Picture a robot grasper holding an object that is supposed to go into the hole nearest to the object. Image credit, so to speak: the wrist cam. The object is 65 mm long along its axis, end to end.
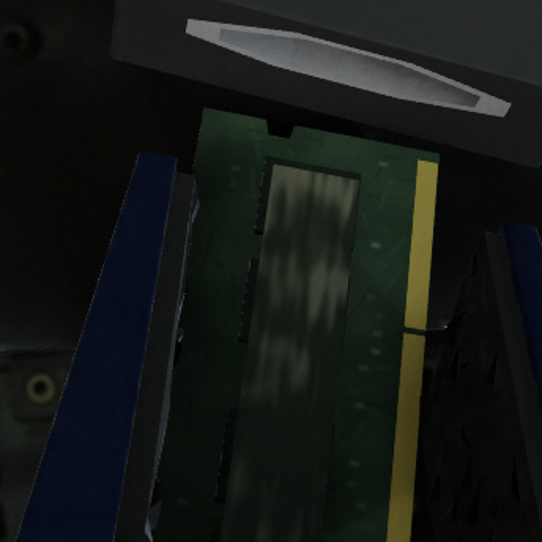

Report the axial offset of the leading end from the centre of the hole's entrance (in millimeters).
8.9
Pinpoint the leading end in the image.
[322, 133]
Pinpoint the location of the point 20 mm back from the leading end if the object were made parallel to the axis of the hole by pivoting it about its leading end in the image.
[292, 280]
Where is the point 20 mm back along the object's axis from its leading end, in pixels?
[304, 280]
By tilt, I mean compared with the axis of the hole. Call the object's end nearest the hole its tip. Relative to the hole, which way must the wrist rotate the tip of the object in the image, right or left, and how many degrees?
Right, 4 degrees
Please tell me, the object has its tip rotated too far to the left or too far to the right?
Too far to the left.
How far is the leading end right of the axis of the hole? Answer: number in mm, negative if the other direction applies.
-1.8
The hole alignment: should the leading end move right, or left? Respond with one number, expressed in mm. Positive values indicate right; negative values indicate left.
1.8
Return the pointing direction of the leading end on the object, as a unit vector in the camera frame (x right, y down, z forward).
[0.07, -0.86, 0.50]
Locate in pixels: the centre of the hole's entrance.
[351, 67]
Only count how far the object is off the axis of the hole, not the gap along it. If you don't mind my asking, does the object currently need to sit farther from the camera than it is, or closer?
closer
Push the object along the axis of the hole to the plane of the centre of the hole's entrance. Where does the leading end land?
[335, 72]
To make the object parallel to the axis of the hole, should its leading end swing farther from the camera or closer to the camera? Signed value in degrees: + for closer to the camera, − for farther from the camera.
1
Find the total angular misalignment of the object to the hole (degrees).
4
